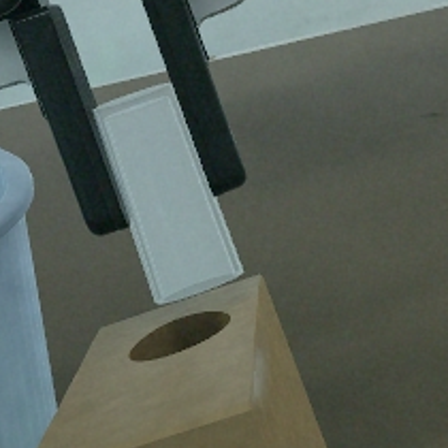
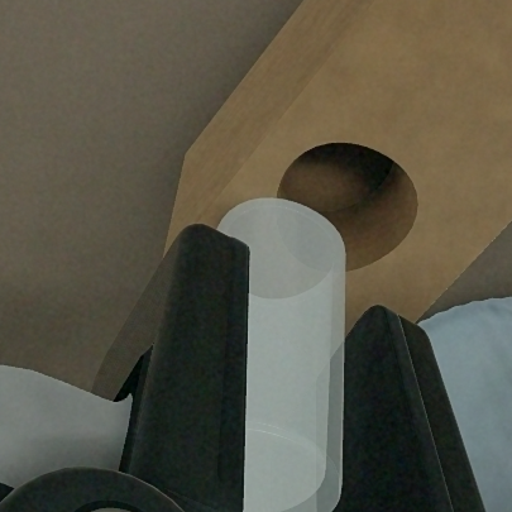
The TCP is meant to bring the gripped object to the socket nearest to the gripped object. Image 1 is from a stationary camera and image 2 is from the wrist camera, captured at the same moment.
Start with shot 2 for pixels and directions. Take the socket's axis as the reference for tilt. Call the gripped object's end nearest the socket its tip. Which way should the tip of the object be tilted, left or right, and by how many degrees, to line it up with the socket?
Left, 6 degrees
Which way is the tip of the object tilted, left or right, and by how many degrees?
Right, 6 degrees
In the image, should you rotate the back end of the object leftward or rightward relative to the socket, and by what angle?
Rightward, 6°
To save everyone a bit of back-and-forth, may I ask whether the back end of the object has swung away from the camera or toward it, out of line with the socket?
Away
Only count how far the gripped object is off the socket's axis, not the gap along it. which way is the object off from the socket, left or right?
left
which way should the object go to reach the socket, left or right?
right
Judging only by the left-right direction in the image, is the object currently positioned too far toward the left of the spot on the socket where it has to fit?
Yes
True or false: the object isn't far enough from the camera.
False
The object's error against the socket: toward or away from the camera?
Away
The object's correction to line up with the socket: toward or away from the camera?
Toward
